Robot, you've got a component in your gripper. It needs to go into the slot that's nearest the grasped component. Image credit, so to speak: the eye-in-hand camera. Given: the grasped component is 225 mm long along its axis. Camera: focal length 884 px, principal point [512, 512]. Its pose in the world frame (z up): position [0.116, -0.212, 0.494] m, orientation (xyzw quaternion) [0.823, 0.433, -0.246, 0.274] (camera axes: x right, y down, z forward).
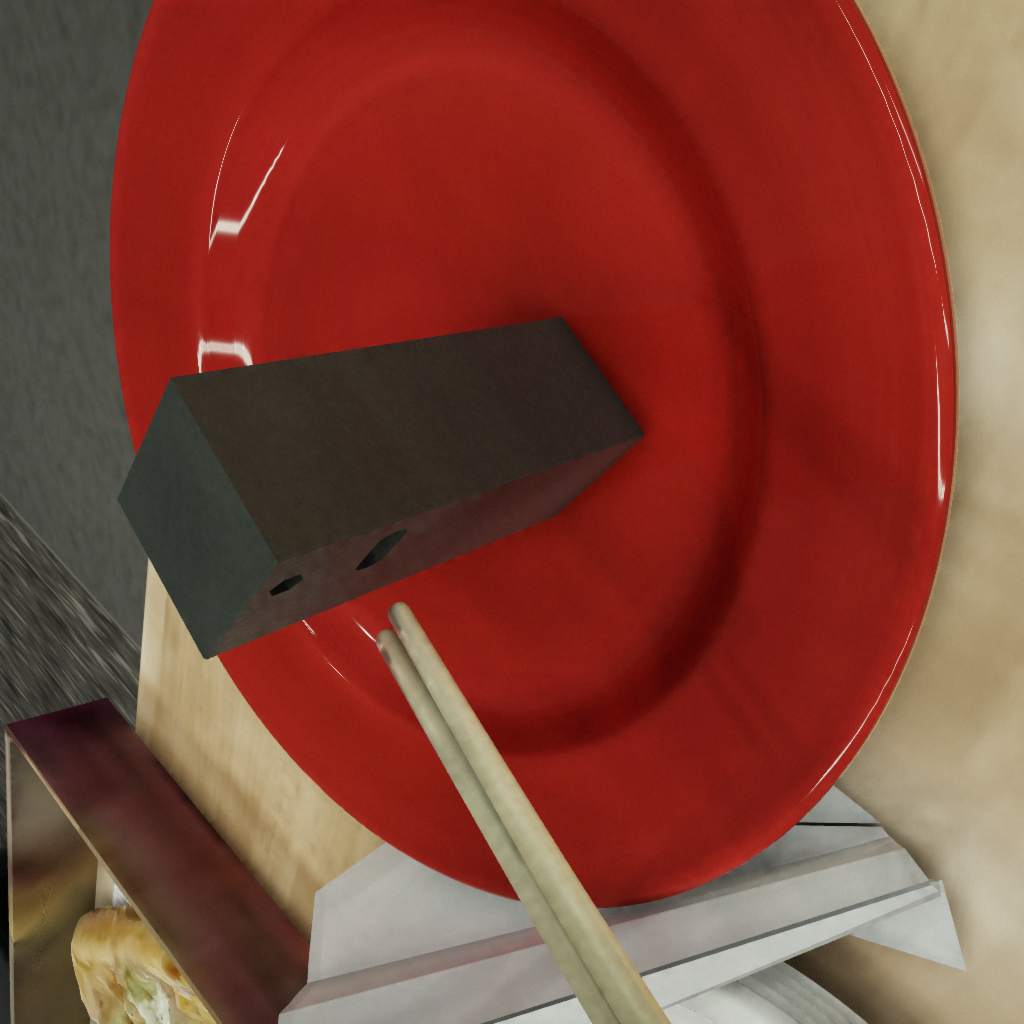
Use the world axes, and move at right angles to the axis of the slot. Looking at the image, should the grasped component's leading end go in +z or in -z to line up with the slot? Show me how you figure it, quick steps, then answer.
Move right ≈ 5.0 mm, along [-0.03, 0.62, -0.78]
Move away from the camera ≈ 0.5 mm, along [0.04, -0.78, -0.62]
z: 5.0 × -0.78 + 0.5 × -0.62 = -4.2 mm
So: -z
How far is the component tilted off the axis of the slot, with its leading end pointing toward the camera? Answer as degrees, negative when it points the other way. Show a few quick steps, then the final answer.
If it were straight, the component would be seen about 80° from end-on
It's seen about 60° from end-on
Its back end leans 80 - 60 = 20° toward the camera, so its leading end points away from the camera
So: -20
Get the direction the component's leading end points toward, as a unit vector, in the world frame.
[-0.93, -0.32, -0.21]
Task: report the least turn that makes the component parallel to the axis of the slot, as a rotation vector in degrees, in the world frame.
[-1, 12, -15]
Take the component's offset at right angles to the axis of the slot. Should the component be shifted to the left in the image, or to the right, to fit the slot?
It should be shifted to the right.
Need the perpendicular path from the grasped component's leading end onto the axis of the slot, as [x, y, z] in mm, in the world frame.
[-0.1, 2.7, -4.2]
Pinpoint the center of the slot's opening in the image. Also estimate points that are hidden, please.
[381, 549]
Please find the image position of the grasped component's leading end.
[389, 620]
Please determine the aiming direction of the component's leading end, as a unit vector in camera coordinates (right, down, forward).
[-0.52, -0.68, 0.51]
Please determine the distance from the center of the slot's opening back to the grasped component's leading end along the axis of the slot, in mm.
11.2 mm
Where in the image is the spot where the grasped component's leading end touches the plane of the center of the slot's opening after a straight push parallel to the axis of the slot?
[355, 564]
